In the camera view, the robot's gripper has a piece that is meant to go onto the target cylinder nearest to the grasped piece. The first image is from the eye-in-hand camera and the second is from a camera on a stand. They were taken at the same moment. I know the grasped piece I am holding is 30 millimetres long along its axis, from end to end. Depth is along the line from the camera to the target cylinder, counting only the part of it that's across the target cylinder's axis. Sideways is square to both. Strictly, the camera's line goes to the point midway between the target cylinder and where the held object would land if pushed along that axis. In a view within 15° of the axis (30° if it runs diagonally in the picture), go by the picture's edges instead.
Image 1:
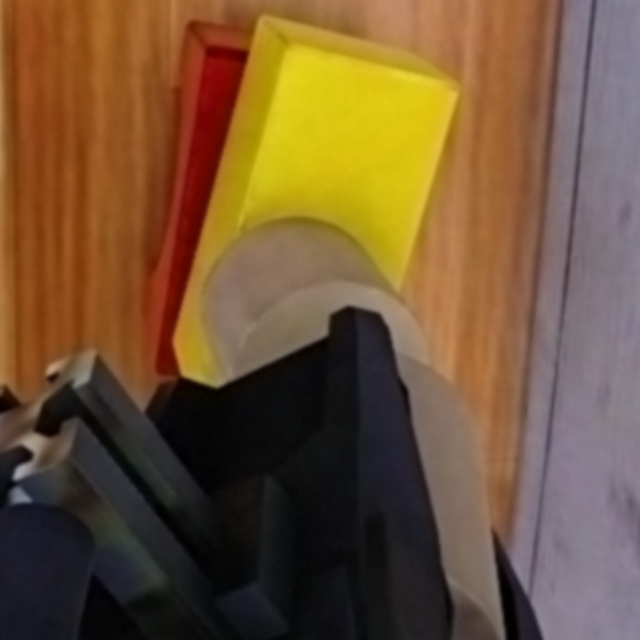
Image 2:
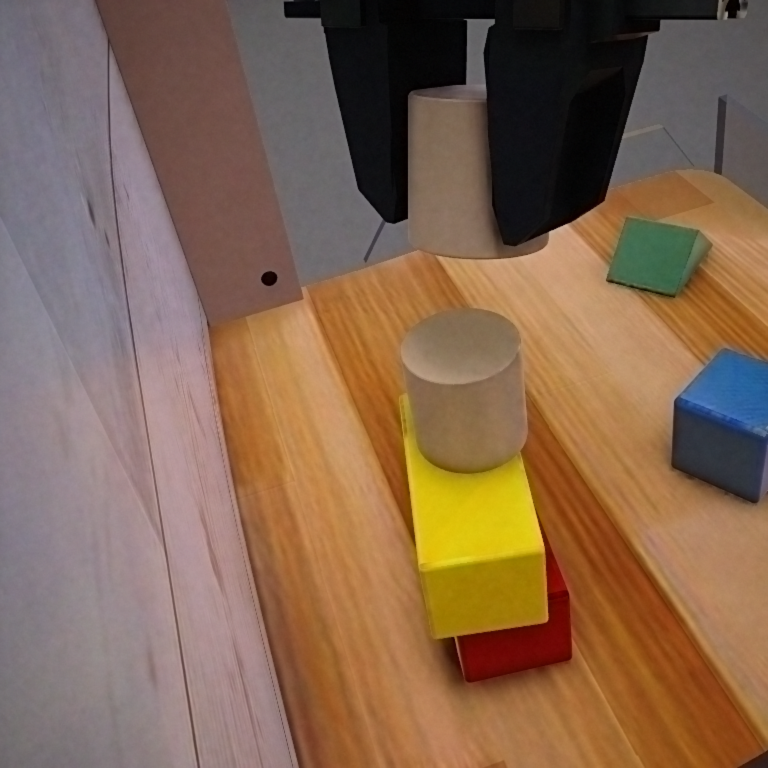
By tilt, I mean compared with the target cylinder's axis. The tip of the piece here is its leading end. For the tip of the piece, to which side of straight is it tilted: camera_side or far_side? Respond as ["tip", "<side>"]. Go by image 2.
["tip", "camera_side"]
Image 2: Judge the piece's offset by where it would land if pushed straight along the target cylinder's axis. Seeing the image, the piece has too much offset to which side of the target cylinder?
The right
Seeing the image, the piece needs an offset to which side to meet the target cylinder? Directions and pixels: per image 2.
The left
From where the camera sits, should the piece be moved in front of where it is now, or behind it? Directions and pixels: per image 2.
behind
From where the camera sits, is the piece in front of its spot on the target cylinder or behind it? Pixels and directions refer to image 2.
in front
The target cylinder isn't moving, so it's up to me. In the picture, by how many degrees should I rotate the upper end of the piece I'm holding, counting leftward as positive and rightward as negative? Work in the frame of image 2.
7.9°
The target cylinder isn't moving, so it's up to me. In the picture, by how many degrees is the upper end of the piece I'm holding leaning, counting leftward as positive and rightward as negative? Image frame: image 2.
-7.9°
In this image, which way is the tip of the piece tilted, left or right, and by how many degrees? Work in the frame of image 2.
Left, 7.9 degrees
